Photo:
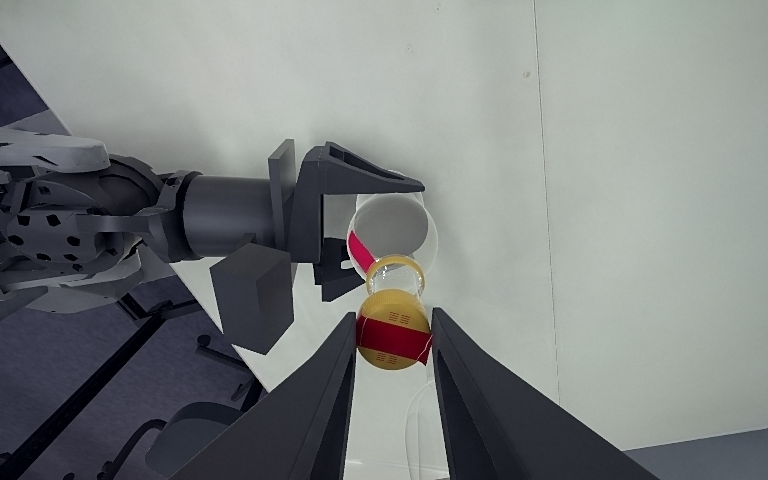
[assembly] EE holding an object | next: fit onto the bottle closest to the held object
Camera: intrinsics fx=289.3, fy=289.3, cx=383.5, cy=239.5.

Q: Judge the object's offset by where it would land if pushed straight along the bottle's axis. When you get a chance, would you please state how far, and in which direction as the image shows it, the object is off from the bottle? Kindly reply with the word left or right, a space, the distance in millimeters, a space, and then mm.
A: left 2.6 mm
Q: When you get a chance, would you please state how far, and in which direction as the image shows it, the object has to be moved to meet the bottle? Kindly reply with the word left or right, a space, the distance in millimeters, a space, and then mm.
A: right 2.6 mm
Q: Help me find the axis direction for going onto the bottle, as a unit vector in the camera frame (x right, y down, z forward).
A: [0.00, -0.47, 0.88]
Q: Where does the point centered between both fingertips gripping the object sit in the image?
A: (393, 322)
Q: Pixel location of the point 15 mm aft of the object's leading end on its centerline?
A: (393, 341)
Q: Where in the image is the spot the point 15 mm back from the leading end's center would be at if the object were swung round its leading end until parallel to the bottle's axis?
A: (392, 350)
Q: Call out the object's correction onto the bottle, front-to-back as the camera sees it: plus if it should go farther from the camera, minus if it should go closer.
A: +4.9 mm
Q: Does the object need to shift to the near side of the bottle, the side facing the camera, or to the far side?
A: far
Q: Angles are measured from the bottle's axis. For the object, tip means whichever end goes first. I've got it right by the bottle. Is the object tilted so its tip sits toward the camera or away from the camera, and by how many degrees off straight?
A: Tip away from the camera, 15°
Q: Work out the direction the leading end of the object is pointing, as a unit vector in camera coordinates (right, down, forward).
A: [0.00, -0.21, 0.98]
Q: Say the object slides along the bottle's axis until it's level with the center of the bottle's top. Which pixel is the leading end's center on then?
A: (390, 292)
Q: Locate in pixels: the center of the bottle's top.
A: (396, 300)
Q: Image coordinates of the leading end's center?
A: (391, 321)
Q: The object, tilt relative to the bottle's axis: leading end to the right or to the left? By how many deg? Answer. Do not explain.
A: Left, 1 degree
